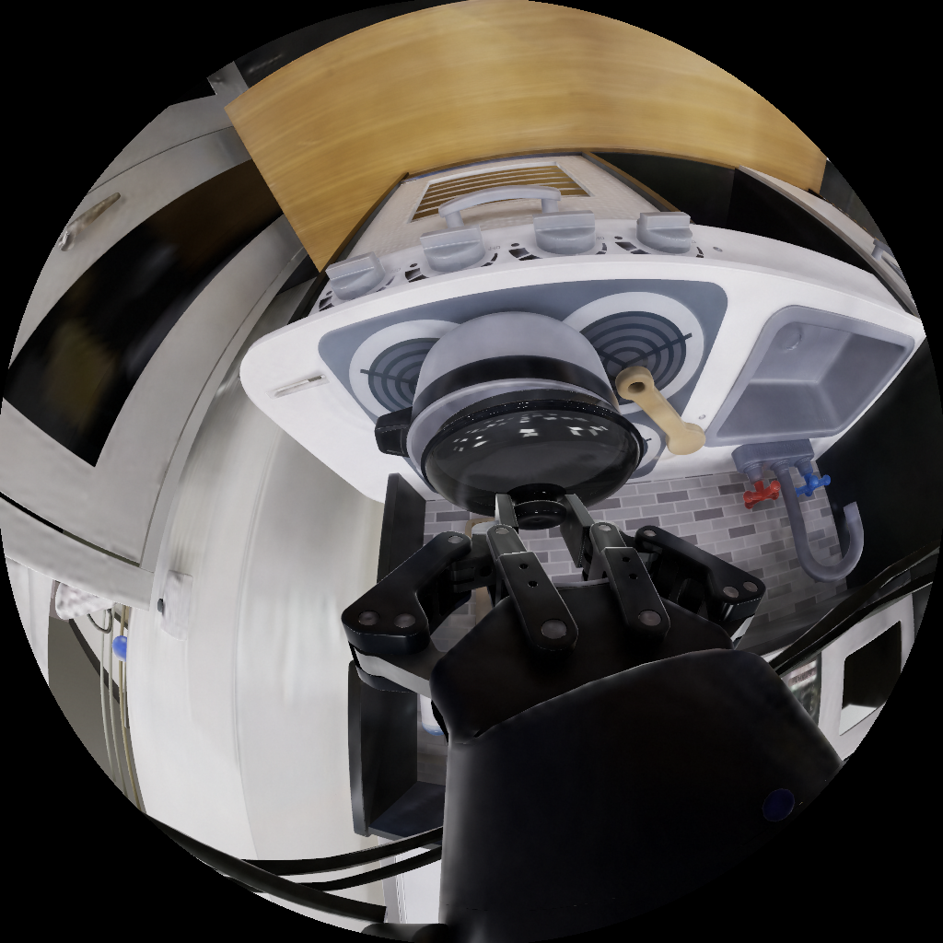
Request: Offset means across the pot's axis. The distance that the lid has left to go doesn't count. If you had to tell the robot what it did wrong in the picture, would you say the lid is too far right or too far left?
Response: I'd say it's too far right.
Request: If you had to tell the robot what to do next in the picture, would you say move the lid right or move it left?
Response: I'd say move it left.
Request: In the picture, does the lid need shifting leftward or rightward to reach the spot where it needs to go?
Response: It needs shifting leftward.
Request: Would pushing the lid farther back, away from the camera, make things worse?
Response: No
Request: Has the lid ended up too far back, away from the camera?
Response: No
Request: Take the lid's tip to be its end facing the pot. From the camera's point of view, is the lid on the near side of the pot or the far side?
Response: The near side.
